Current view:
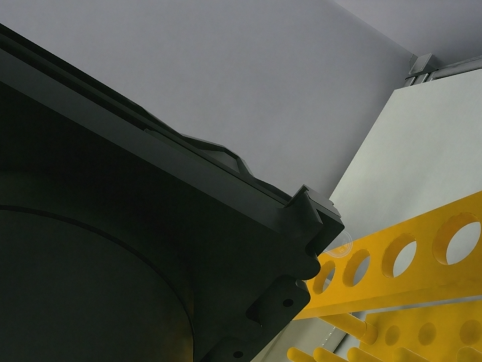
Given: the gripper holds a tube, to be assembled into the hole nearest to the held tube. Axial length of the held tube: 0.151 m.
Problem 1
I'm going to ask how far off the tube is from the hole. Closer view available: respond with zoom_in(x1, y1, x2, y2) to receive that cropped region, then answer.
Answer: zoom_in(300, 190, 400, 290)
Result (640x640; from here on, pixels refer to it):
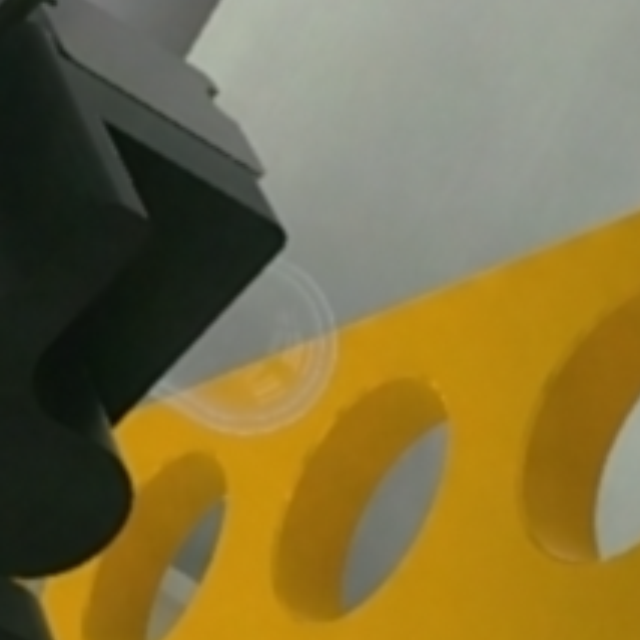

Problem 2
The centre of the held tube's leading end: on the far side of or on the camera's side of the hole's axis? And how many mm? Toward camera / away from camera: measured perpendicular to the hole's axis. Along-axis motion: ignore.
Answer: camera's side, 2 mm

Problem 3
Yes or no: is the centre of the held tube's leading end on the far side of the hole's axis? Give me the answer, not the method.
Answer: no

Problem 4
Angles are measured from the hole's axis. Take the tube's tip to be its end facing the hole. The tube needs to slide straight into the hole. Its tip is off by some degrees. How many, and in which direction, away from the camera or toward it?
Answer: 12 degrees, away from the camera.

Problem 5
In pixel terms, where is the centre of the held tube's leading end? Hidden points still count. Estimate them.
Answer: (306, 377)

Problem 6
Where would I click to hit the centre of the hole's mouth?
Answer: (356, 496)

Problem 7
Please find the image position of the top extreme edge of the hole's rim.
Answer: (421, 377)

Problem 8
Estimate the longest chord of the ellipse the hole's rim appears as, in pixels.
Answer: 269 px

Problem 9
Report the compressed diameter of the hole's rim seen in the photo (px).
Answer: 133 px

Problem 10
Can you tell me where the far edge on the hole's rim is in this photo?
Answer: (302, 462)

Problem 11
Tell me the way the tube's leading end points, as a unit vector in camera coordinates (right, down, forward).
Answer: [0.81, 0.47, 0.34]

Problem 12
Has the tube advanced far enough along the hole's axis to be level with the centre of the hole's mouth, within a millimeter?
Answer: no

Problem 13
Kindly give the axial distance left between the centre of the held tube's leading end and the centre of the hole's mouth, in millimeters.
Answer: 10 mm

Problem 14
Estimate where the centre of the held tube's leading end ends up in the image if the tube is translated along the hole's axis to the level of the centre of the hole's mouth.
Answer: (404, 432)
